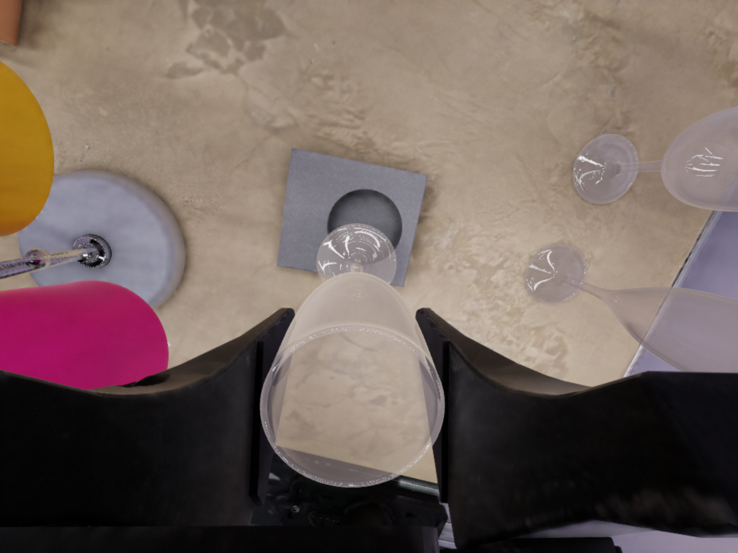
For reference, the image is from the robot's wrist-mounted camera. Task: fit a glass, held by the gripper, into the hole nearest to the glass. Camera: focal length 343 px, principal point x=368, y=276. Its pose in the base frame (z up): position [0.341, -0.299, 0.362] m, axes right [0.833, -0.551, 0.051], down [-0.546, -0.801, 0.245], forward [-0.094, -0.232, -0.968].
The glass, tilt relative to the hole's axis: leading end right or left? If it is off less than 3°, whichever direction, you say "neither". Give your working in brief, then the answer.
Leading end at x=356, y=263
50 mm back along its center line: x=356, y=276
If it were straight, that would be at x=357, y=277
The difference has a component of 1.8 px left
At about 1.35 px/mm, that's 1.8 / 1.35 = 1.3 mm
Its back end leans asin(1.3 / 50) = 1° that way, so its leading end points right
Final answer: neither
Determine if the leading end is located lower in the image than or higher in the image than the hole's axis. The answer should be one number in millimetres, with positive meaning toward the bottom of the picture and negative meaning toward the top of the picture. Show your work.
Leading end at x=356, y=263, hole at x=364, y=227
Gap along the axis ≈ 30.1 mm
Pushed straight in, it lands at x=356, y=256
Its miss has a component of 28.8 px toward the bottom of the picture
Scale that way ≈ 1.03 px/mm
Offset = 28.8 / 1.03 = 28.0 mm
Final answer: 28.0
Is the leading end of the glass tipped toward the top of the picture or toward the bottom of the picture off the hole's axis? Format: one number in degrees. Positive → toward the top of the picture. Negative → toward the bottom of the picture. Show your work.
Leading end at x=356, y=263
50 mm back along its center line: x=356, y=276
If it were straight, that would be at x=357, y=277
The difference has a component of 0.2 px toward the top of the picture
At about 1.3 px/mm, that's 0.2 / 1.3 = 0.2 mm
Its back end leans asin(0.2 / 50) = 0° that way
Final answer: 0
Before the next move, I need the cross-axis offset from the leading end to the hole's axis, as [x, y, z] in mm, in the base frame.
[22.2, 18.7, 0.0]
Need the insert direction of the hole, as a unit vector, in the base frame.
[0.00, 0.00, -1.00]
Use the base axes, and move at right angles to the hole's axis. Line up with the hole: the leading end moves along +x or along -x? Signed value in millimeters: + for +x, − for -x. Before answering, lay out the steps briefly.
Move right ≈ 8.2 mm, along [0.83, -0.55, 0.00]
Move toward the bottom of the picture ≈ -27.8 mm, along [-0.55, -0.83, 0.00]
x: 8.2 × 0.83 + -27.8 × -0.55 = 22.1 mm
Final answer: 22.1
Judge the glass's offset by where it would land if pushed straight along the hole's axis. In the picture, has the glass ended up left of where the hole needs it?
Yes
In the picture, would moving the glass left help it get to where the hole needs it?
No
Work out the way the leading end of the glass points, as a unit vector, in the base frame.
[0.02, -0.02, -1.00]
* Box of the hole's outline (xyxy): [327, 189, 402, 264]
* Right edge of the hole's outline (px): x=402, y=227
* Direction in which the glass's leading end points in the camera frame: [-0.02, -0.24, 0.97]
